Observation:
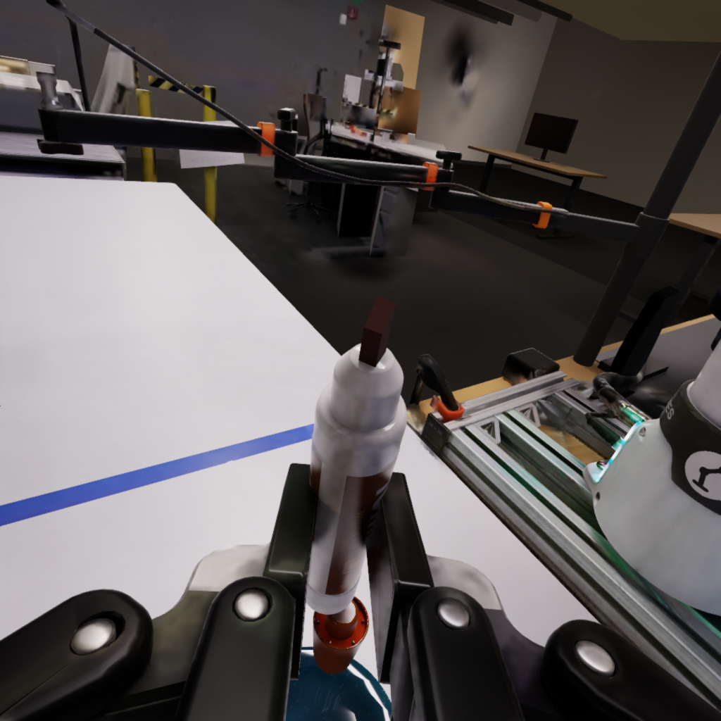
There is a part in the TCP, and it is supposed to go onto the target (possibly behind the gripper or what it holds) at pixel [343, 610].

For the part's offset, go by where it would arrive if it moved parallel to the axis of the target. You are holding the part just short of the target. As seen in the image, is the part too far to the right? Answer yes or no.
No

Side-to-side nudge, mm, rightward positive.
6.7 mm

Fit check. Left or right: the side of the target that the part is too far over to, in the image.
Left

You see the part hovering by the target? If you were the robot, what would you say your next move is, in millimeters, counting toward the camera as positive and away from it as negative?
+2.9 mm

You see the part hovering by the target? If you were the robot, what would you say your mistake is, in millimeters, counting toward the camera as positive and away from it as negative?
-2.9 mm

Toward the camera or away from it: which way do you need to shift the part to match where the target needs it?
Toward

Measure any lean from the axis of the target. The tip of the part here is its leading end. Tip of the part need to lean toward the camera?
Yes
